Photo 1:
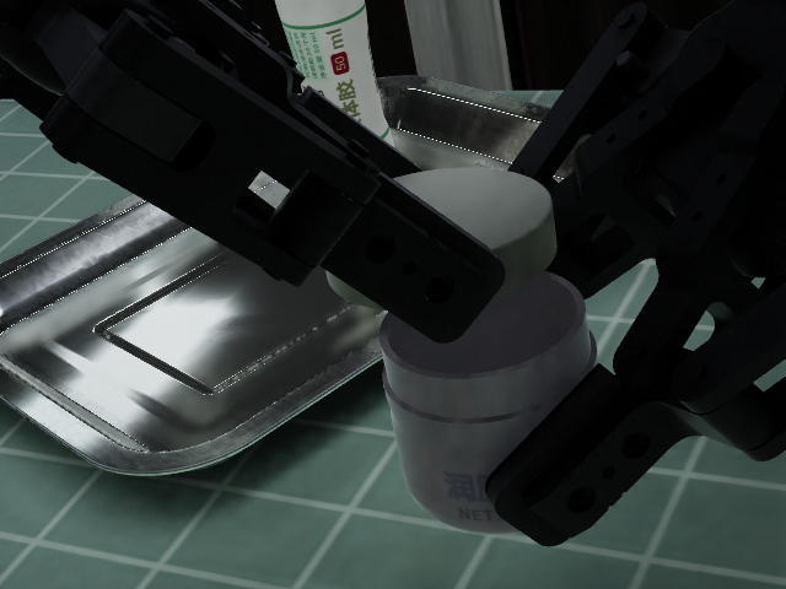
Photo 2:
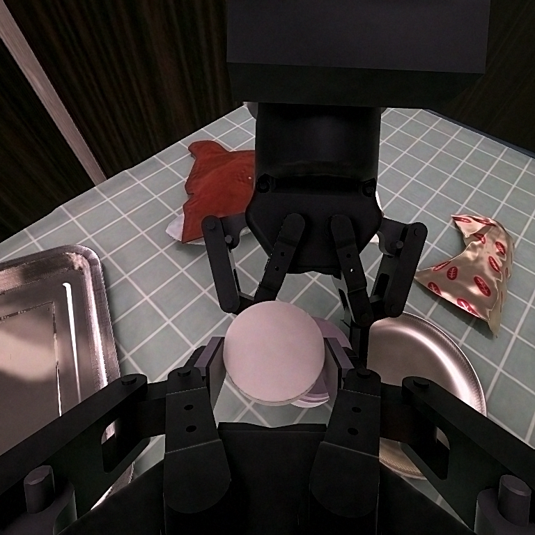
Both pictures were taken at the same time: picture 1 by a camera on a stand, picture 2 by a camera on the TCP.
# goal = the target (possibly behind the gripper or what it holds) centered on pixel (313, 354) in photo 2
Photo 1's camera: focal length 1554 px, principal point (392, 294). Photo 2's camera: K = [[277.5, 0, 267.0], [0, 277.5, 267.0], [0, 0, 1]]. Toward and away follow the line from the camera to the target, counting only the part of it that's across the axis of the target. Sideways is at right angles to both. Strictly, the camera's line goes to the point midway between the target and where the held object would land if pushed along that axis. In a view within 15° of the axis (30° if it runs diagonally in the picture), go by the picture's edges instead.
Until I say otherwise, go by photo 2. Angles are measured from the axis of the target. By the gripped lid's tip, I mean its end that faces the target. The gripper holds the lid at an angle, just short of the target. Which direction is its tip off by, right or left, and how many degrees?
Right, 5 degrees
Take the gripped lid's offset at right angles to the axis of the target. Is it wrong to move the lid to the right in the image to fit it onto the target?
No
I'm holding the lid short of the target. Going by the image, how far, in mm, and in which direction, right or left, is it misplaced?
19.9 mm, left
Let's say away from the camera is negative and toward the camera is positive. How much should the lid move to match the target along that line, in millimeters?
-11.0 mm
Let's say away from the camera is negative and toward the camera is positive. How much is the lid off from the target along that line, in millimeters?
+11.0 mm
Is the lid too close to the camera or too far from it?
Too close
